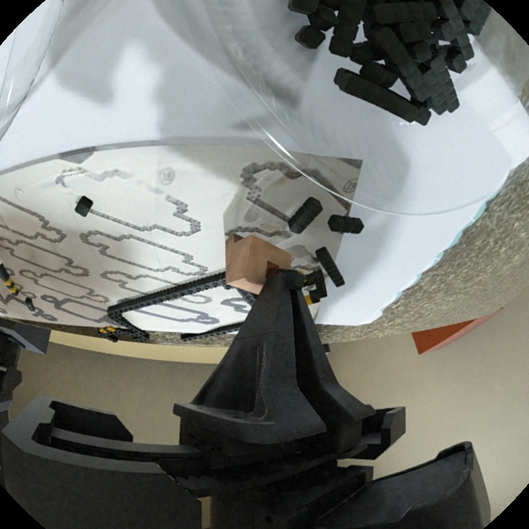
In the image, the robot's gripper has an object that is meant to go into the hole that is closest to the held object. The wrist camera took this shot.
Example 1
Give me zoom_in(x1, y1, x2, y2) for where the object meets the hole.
zoom_in(220, 210, 320, 310)
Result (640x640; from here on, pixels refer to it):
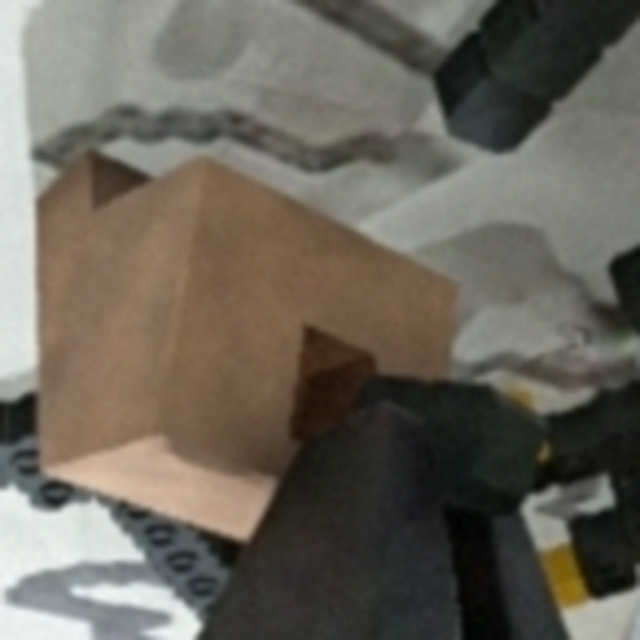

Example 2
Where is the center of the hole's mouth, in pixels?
(338, 397)

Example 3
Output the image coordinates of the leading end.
(376, 436)

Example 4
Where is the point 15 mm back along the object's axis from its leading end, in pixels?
(507, 454)

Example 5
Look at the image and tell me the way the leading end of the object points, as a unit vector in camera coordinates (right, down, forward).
[-0.61, -0.04, 0.79]

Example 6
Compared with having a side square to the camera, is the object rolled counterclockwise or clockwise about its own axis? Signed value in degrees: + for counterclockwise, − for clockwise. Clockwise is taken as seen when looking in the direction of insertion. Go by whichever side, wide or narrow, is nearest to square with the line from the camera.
-14.7

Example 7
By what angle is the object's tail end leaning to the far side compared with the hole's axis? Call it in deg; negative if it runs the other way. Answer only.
-4.5

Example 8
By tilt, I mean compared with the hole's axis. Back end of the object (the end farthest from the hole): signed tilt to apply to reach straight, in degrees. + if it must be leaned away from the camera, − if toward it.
4.5°

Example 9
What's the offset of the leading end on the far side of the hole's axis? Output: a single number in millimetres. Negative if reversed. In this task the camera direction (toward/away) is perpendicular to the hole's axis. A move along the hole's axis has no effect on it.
0.9
